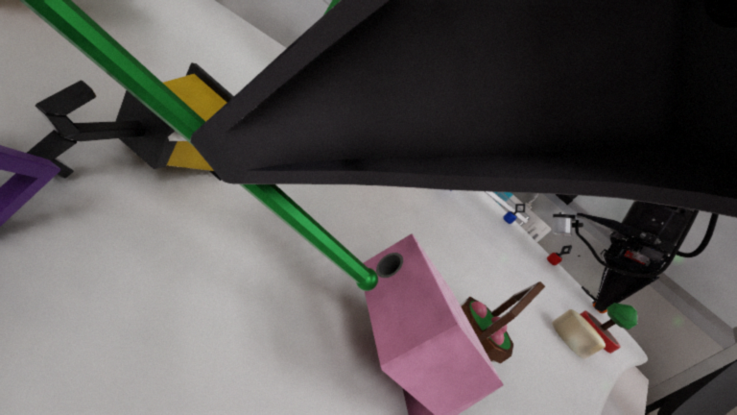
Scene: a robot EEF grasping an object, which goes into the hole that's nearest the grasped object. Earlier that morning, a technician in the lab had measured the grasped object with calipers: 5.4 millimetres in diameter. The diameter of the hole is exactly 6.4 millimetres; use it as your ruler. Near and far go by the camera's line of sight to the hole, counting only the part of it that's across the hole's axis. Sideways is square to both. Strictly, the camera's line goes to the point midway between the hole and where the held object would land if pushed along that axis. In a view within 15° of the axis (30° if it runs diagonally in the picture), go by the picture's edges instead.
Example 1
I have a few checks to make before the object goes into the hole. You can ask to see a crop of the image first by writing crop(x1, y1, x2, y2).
crop(240, 170, 450, 380)
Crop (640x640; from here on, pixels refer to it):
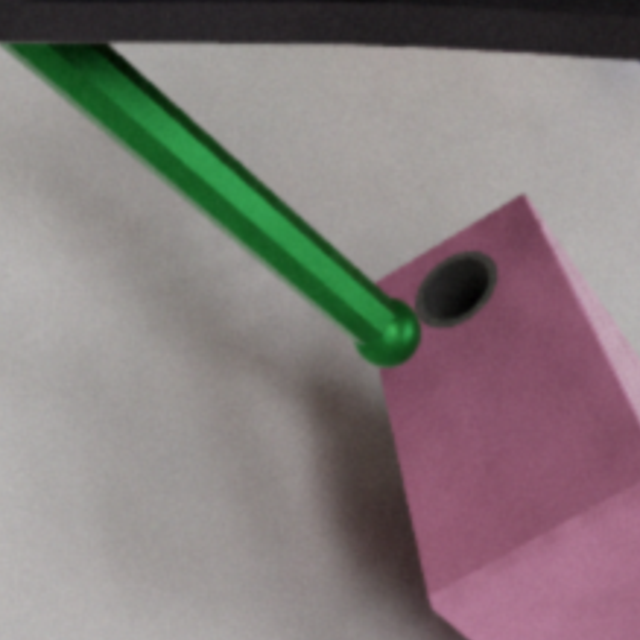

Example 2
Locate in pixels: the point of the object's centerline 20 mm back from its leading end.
(233, 199)

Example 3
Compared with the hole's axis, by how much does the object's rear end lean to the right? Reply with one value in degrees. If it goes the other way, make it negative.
-5

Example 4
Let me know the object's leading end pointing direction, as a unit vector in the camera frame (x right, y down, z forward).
[0.60, 0.64, 0.48]

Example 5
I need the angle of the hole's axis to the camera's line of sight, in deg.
49

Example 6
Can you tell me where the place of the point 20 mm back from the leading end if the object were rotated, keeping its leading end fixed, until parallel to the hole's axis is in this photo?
(256, 184)

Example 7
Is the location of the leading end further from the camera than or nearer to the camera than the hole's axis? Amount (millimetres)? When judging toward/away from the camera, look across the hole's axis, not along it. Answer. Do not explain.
5.0 mm nearer

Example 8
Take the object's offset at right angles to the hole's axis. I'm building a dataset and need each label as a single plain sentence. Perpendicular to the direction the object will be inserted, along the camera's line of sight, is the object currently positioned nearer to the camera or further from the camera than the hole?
It is positioned nearer to the camera.

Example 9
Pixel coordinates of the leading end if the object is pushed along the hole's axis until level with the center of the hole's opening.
(426, 371)

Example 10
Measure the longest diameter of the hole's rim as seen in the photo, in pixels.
75

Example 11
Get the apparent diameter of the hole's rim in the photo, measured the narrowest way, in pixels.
50

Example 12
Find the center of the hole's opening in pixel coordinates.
(455, 288)

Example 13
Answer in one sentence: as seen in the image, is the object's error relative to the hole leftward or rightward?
Its error is leftward.

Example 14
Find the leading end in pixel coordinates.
(407, 350)

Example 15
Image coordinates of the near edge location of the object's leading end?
(419, 366)
